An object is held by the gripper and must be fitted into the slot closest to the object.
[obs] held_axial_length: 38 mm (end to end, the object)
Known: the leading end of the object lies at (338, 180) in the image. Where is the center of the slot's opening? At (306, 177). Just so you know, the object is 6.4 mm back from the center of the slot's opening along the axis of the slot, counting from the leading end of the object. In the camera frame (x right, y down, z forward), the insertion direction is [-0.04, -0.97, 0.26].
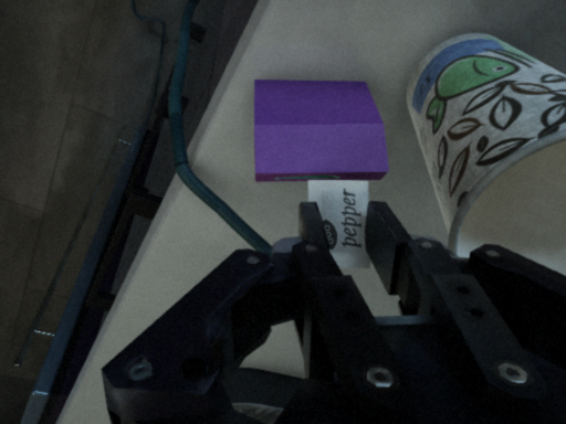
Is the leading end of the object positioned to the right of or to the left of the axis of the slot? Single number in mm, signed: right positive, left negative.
14.3
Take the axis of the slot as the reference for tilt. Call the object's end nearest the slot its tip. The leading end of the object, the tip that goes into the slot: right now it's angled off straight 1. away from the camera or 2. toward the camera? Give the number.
2
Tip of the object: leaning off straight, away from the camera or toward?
Toward
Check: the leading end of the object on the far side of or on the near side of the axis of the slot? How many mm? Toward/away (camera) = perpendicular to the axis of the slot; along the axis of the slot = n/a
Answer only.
near side, 10.6 mm
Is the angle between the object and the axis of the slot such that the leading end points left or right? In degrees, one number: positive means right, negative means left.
3
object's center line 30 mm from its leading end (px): (339, 249)
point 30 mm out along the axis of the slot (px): (310, 240)
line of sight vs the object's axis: 78°
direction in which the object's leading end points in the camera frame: [0.00, -0.99, 0.14]
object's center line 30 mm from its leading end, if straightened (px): (343, 248)
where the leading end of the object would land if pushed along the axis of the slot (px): (337, 166)
